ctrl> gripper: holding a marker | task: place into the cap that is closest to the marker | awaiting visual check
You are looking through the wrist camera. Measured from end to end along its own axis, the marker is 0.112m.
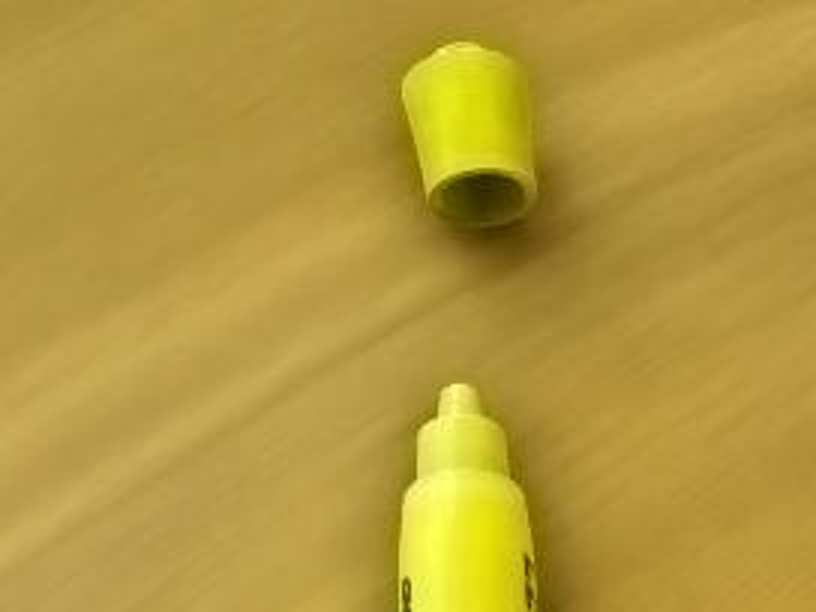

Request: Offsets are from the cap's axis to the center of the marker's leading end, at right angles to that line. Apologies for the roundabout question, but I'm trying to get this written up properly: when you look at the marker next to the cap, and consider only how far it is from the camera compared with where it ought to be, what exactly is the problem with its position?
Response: It's too far from the camera
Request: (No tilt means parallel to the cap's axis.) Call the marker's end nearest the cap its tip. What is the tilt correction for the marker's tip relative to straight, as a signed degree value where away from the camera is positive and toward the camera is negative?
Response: -8.0°
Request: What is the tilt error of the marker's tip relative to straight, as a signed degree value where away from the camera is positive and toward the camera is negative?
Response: +8.0°
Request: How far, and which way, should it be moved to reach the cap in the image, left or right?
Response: 6.8 mm right
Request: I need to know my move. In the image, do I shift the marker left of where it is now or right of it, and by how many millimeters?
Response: Right of it, 6.8 mm
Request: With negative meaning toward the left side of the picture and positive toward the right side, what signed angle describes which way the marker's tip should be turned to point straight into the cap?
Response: -2.9°
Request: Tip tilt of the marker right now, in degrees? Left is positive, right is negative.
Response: -2.9°
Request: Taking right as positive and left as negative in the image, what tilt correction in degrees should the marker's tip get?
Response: -2.9°
